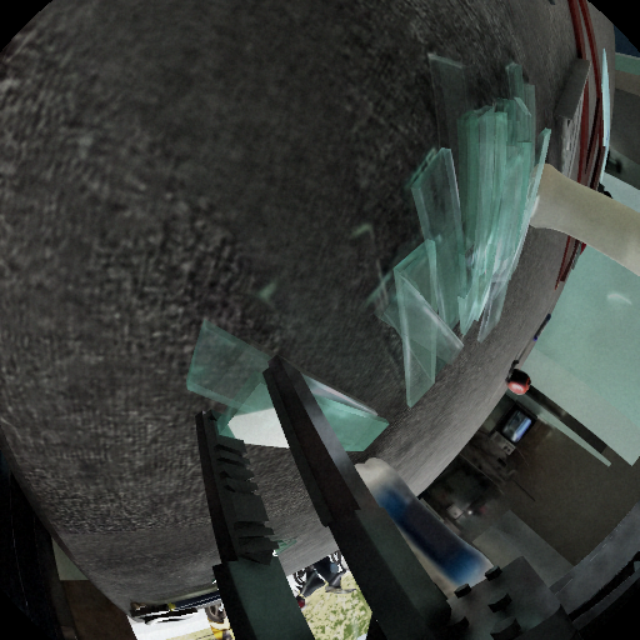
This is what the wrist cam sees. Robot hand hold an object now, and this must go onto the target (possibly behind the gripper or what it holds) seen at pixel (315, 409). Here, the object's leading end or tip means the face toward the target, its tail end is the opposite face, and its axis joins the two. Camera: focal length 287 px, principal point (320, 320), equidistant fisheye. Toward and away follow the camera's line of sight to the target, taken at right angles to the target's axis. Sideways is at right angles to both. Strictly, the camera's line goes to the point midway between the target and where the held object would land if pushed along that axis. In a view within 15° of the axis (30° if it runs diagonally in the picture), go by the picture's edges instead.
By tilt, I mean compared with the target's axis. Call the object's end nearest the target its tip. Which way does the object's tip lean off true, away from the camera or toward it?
Toward
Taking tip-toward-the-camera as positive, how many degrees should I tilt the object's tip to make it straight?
-4 degrees
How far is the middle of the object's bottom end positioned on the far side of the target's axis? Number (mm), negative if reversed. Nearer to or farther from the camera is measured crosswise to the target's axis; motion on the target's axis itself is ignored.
0.1
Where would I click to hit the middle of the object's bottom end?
(329, 425)
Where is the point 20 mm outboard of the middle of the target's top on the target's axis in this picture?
(340, 439)
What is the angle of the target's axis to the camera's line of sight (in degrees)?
61°
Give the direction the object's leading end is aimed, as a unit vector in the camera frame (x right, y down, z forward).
[-0.58, -0.53, 0.62]
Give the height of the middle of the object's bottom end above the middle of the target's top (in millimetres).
11.1 mm
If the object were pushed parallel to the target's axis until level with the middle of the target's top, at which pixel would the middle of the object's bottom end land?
(315, 409)
